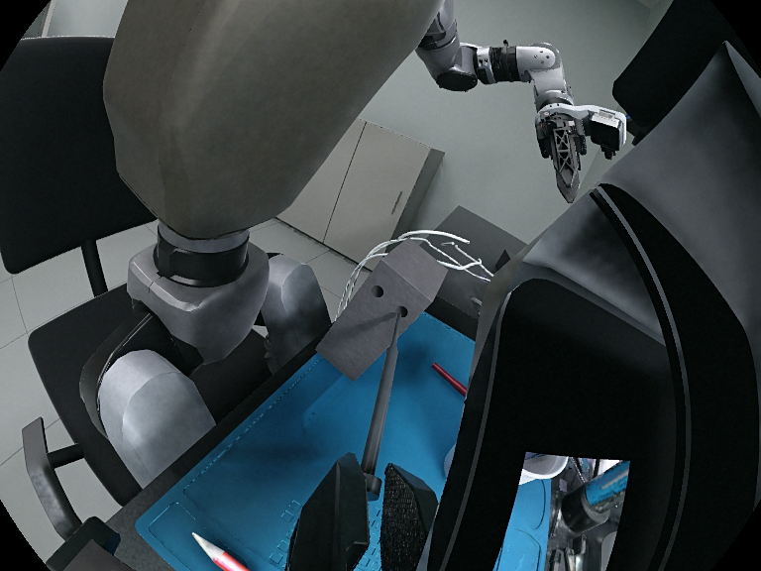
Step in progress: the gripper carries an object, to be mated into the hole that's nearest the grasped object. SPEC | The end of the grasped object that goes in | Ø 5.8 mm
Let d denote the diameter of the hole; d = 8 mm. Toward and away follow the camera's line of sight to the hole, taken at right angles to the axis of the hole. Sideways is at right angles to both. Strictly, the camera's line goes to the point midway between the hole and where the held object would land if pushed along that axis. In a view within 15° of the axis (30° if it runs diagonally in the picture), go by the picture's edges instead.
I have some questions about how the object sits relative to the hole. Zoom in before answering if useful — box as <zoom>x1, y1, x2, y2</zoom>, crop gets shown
<zoom>350, 260, 450, 360</zoom>
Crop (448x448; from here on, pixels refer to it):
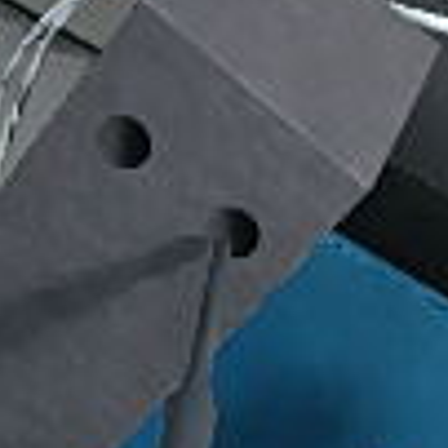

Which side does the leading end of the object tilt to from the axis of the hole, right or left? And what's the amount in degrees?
Left, 14°

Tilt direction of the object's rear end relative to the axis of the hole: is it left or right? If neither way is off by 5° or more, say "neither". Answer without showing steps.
Right

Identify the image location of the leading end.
(223, 246)

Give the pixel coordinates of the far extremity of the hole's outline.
(218, 252)

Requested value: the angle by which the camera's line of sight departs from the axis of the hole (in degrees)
32°

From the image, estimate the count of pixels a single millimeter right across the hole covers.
7.3

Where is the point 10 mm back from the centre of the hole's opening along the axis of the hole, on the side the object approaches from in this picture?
(209, 266)

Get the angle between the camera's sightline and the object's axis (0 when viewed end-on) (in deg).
36°

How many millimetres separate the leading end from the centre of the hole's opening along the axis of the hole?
4.0 mm

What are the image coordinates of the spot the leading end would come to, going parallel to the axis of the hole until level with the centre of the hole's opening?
(231, 233)
